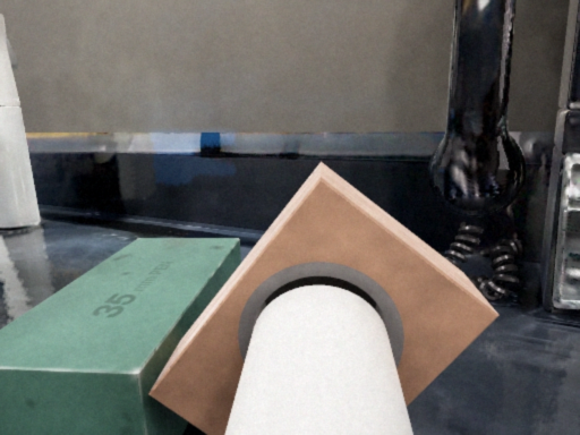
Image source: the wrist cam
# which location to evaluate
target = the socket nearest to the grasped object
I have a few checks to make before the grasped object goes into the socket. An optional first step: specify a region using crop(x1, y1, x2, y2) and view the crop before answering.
crop(210, 185, 460, 435)
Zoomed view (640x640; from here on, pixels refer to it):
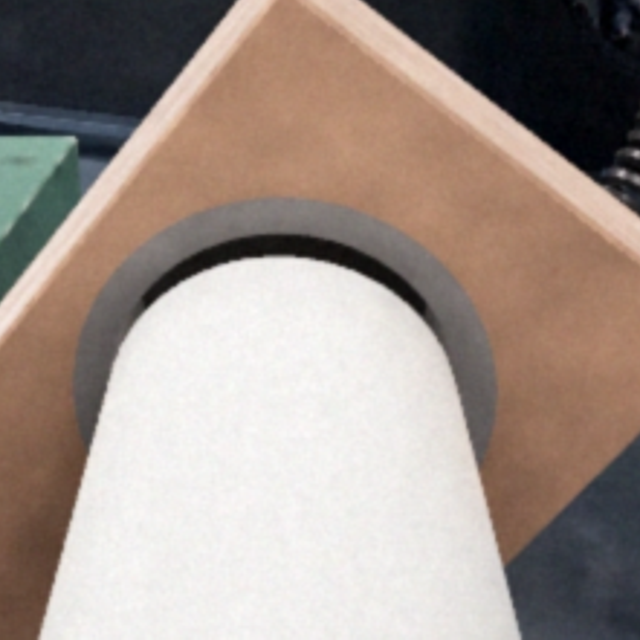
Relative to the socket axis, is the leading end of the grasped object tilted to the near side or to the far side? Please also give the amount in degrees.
near side, 3 deg
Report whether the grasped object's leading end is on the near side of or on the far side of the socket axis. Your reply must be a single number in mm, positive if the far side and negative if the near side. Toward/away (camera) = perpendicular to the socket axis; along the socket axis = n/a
0.5
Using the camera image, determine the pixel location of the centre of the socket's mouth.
(282, 397)
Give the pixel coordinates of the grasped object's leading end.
(281, 410)
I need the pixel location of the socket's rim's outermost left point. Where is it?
(109, 391)
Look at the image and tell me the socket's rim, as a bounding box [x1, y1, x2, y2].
[109, 234, 458, 547]
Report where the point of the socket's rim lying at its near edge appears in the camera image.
(283, 233)
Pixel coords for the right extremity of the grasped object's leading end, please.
(457, 416)
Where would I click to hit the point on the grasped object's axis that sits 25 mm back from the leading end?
(279, 549)
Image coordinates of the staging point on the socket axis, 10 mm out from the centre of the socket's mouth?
(281, 440)
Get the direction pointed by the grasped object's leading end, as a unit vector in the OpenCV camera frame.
[0.07, -0.30, 0.95]
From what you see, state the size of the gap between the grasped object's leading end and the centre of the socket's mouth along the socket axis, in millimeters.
2.5 mm
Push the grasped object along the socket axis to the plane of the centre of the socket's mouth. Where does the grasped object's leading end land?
(281, 400)
